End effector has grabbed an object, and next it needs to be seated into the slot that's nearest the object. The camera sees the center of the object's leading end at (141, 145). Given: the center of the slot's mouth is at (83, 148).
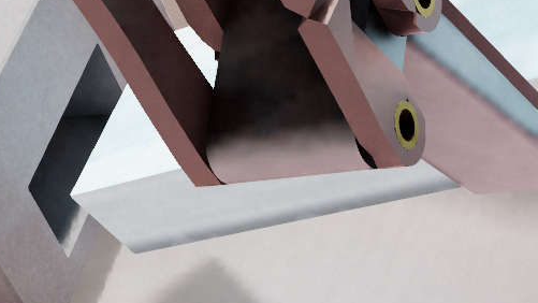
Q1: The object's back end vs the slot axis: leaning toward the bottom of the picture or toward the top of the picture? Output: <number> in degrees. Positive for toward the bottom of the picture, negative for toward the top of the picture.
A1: -8
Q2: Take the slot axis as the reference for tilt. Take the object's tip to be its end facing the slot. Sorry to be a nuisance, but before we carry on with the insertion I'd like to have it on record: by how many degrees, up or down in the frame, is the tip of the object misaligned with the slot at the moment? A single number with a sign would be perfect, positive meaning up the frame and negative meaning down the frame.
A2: -8°
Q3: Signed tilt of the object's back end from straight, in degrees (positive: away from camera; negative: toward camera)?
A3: -20°
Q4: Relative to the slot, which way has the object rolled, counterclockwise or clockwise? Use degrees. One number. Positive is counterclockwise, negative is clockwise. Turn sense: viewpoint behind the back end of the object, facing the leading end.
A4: 4
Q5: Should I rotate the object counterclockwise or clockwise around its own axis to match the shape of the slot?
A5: clockwise
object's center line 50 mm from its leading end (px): (315, 97)
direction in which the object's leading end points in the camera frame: [-0.68, 0.17, 0.72]
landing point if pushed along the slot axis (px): (81, 148)
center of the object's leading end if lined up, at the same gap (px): (142, 144)
